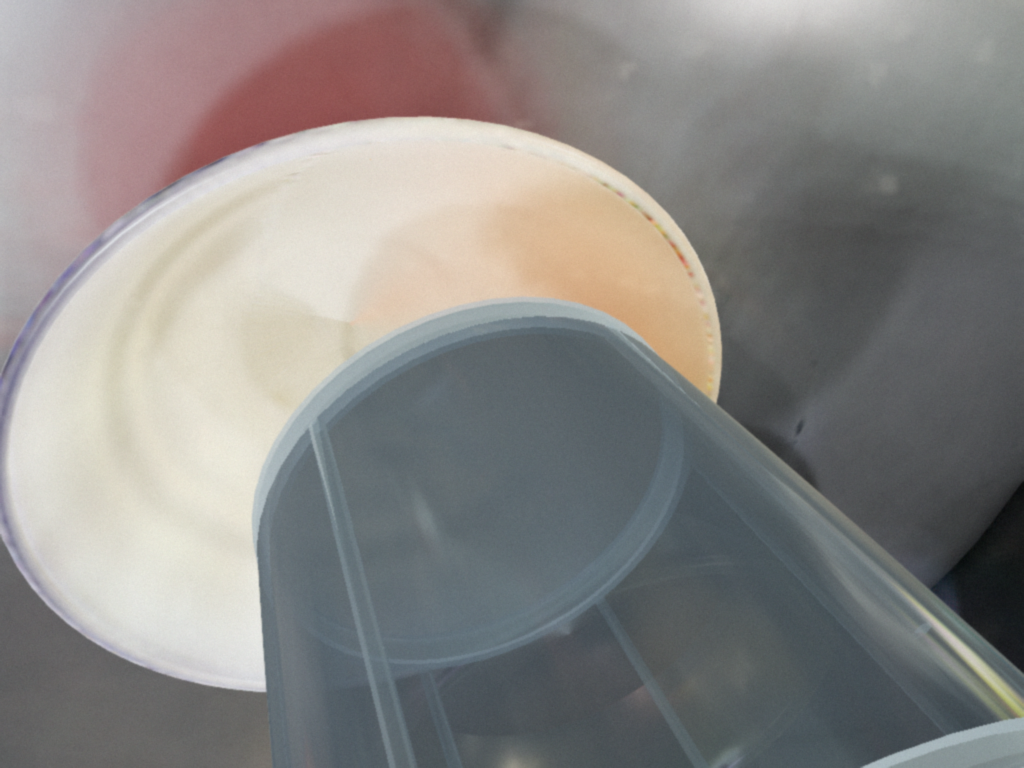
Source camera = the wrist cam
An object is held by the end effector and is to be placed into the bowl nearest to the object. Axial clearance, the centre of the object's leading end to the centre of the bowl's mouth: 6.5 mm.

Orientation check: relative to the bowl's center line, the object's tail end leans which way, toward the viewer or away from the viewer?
Toward
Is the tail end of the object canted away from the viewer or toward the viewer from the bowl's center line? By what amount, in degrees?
Toward, 1.8 degrees
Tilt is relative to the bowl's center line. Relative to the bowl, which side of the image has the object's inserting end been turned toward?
Left
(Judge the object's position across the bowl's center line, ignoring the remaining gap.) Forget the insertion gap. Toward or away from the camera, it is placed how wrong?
Too far away from the camera
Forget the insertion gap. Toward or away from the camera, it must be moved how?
Toward the camera
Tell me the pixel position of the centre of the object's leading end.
(479, 490)
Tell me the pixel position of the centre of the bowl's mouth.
(401, 472)
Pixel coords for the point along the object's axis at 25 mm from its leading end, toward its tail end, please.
(510, 550)
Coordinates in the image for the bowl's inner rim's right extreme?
(712, 352)
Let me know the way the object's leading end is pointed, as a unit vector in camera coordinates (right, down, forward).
[-0.36, -0.55, 0.75]
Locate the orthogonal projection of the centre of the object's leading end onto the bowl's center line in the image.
(407, 487)
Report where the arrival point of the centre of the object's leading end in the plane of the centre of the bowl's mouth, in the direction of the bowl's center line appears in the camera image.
(473, 475)
